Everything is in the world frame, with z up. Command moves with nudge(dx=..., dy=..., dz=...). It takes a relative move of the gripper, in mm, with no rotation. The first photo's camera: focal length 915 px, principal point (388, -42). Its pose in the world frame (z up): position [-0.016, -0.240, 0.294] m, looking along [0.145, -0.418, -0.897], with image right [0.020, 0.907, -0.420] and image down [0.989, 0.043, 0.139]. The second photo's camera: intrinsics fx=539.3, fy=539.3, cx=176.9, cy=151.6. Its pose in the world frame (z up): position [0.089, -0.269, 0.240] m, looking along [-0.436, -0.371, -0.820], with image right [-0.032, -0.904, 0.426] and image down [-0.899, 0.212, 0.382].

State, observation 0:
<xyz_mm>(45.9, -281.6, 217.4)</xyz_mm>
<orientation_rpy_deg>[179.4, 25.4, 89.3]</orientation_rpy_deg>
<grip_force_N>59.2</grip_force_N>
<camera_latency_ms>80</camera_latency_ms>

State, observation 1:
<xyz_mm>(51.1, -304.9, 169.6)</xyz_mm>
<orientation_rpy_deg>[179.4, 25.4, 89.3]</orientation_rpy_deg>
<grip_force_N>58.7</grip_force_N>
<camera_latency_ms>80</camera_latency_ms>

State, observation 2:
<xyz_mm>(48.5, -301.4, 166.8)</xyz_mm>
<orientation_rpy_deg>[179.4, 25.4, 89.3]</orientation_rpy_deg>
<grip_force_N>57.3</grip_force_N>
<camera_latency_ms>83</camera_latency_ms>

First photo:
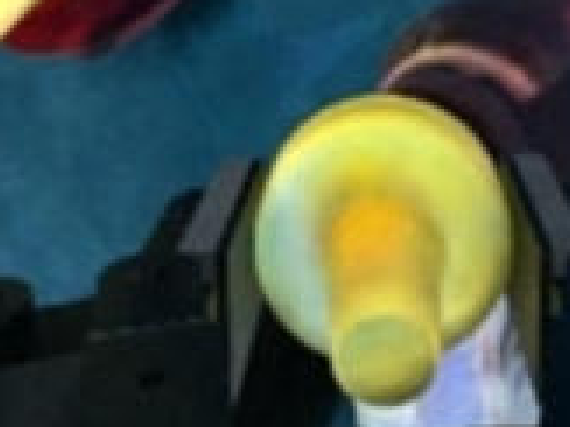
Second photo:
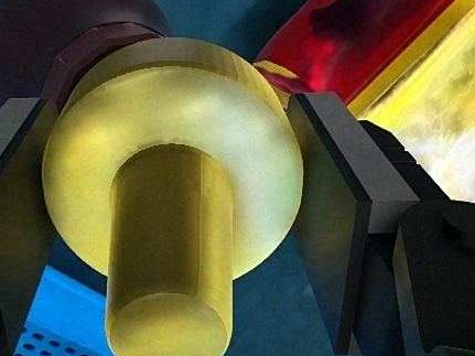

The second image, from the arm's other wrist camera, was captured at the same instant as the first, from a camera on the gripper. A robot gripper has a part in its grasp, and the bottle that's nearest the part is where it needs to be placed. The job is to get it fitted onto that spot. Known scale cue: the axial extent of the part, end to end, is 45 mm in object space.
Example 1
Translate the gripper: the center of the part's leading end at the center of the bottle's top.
nudge(dx=-0.1, dy=0.3, dz=-17.6)

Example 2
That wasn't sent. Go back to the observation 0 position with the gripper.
nudge(dx=-2.6, dy=19.8, dz=50.6)

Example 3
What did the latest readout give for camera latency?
83 ms
